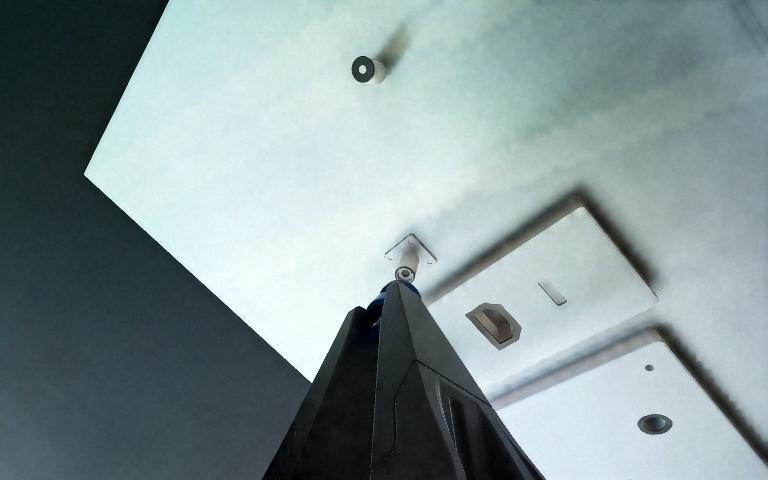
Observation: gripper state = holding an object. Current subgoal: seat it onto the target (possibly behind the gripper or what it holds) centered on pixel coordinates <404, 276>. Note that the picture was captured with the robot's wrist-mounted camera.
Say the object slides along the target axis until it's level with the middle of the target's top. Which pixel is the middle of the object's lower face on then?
(411, 267)

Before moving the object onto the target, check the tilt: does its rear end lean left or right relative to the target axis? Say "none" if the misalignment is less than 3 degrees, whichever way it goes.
left

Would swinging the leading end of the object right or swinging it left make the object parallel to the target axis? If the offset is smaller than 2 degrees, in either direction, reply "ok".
left

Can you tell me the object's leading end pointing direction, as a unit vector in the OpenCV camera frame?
[0.36, -0.25, 0.90]

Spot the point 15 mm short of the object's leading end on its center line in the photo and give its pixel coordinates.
(385, 320)

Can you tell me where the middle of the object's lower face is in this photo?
(401, 299)

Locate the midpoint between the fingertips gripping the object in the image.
(383, 305)

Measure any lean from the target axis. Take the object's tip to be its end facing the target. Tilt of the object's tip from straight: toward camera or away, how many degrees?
Away, 5°

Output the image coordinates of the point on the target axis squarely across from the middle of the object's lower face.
(394, 308)

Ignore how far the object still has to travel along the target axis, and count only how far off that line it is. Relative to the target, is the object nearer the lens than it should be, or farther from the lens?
Nearer

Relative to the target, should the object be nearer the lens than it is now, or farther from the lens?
Farther

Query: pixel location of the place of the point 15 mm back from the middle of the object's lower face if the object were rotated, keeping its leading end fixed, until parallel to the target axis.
(393, 327)

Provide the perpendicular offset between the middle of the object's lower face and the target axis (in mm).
4.9
